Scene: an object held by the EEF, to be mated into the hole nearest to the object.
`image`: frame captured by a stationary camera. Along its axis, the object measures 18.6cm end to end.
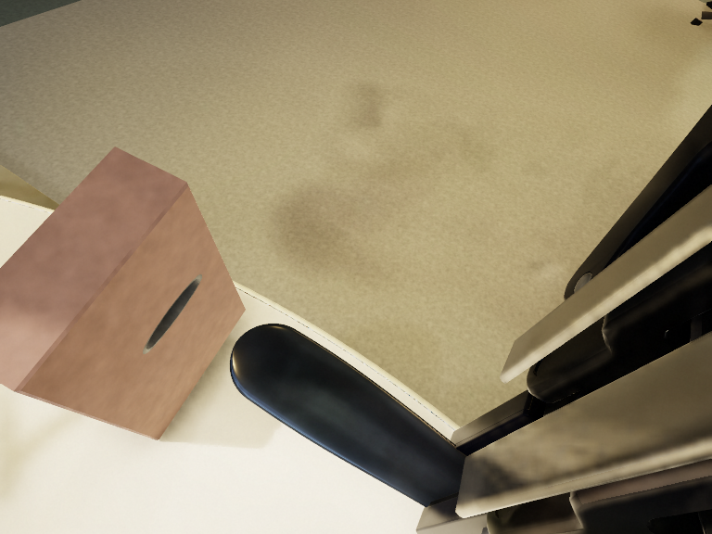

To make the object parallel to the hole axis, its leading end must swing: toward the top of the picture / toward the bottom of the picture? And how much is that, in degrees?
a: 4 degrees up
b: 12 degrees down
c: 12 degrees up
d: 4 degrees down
d

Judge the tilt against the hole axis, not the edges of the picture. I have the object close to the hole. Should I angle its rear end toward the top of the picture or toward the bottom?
Top

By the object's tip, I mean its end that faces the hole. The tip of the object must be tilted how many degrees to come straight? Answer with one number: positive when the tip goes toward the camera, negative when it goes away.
-9°

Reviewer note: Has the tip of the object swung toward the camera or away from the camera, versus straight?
The tip has swung 9° toward the camera.

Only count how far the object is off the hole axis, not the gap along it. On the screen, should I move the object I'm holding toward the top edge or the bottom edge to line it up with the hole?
bottom

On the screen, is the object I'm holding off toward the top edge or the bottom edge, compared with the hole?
top

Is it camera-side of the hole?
Yes.

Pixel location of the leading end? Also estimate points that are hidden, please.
[237, 341]

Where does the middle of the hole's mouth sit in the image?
[173, 312]

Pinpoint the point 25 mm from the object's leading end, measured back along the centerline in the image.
[324, 398]

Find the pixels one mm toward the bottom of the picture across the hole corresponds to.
3.9

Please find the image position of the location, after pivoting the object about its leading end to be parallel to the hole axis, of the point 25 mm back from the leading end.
[328, 390]

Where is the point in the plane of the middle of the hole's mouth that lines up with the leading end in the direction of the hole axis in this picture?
[160, 299]

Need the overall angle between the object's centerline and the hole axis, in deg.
10
